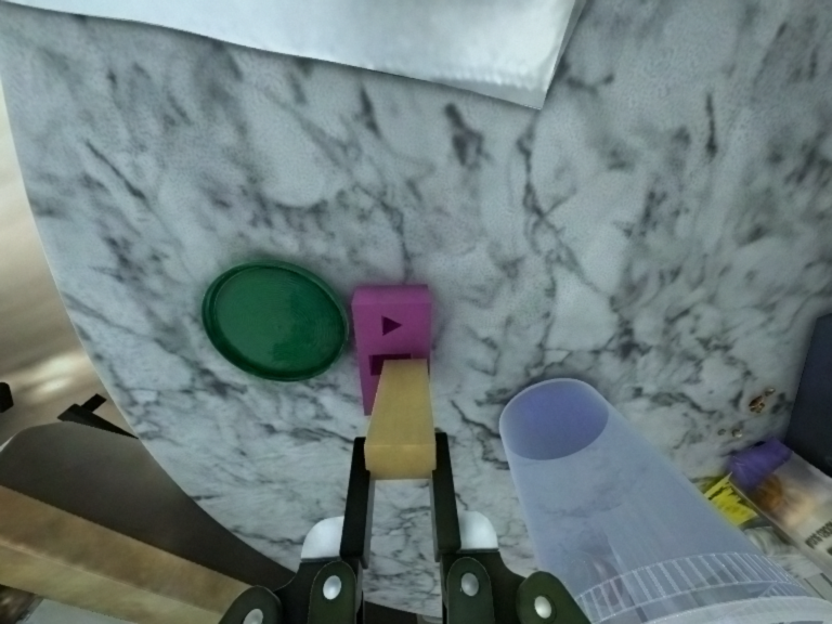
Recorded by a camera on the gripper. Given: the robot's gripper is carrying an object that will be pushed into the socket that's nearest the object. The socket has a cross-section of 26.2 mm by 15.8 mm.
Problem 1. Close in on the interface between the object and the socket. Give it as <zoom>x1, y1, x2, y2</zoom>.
<zoom>270, 310, 500, 540</zoom>
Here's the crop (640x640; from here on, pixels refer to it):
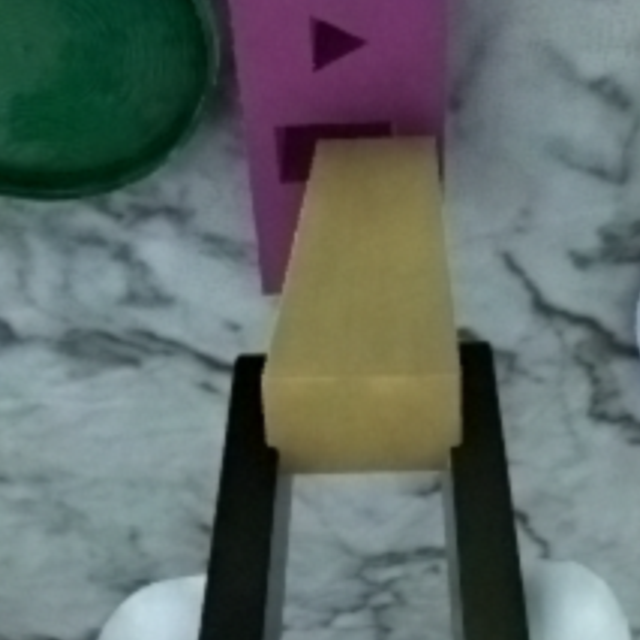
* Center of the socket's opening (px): (336, 152)
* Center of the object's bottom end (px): (377, 168)
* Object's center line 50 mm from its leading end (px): (369, 310)
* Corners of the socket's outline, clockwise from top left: (274, 126), (395, 121), (395, 178), (279, 183)
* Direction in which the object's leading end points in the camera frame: [-0.01, -0.25, 0.97]
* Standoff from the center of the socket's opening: 5.4 mm
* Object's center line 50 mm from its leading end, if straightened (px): (387, 370)
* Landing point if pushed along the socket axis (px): (376, 152)
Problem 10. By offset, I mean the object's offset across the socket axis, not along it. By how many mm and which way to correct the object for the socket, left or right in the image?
8.9 mm left
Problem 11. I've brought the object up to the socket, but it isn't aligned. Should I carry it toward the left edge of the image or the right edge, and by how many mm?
The left edge, 8.9 mm
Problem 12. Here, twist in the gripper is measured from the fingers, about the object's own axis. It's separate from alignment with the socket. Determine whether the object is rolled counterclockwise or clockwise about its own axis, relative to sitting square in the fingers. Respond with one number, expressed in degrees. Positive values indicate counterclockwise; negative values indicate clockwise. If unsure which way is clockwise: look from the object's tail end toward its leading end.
1
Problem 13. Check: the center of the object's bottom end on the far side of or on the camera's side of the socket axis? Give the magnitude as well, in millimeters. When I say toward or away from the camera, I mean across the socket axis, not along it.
Far side, 0.3 mm
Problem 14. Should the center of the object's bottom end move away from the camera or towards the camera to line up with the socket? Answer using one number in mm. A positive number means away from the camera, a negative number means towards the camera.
-0.3
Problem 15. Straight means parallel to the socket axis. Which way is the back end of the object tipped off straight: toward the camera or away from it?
The back end is tipped toward the camera.
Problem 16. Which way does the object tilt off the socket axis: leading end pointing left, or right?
Right
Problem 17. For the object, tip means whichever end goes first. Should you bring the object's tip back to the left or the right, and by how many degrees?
The left, 3°
